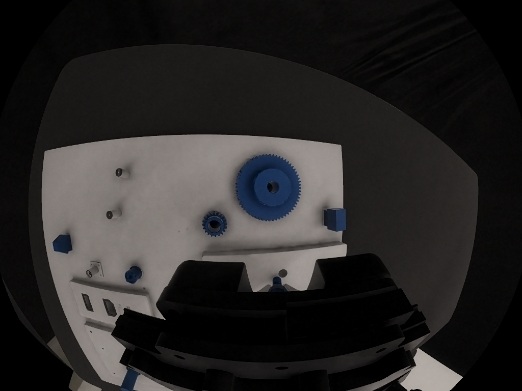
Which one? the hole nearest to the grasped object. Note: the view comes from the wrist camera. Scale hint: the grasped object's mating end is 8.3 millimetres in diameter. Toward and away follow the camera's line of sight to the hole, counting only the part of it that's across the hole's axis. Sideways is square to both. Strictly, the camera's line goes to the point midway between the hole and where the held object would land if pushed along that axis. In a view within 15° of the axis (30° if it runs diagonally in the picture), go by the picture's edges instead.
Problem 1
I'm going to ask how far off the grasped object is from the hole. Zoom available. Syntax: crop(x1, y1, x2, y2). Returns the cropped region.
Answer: crop(220, 220, 320, 320)
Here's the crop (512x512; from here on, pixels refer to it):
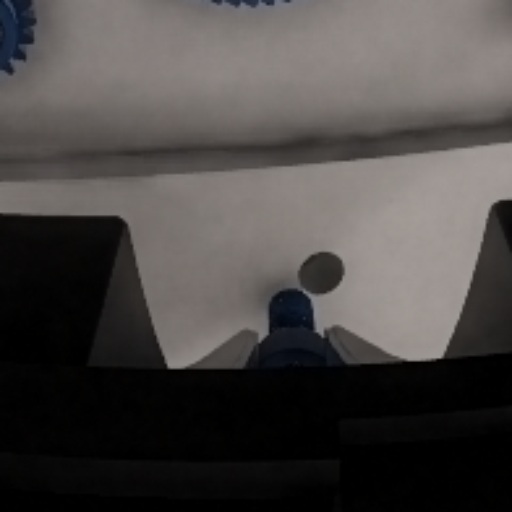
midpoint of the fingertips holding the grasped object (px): [288, 347]
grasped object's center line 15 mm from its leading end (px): [292, 343]
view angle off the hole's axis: 30°
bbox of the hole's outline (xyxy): [298, 252, 344, 294]
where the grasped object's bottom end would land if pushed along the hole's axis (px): [284, 299]
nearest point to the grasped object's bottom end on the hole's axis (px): [327, 280]
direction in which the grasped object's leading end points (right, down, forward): [0.06, 0.00, 1.00]
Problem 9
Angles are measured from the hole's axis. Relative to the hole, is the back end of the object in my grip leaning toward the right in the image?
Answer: No
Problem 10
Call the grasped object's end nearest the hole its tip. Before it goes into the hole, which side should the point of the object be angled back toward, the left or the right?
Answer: It should be angled back toward the left.
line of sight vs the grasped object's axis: 26°
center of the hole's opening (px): [321, 273]
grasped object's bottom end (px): [290, 306]
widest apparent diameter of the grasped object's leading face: 45 px
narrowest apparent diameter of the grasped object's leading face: 38 px
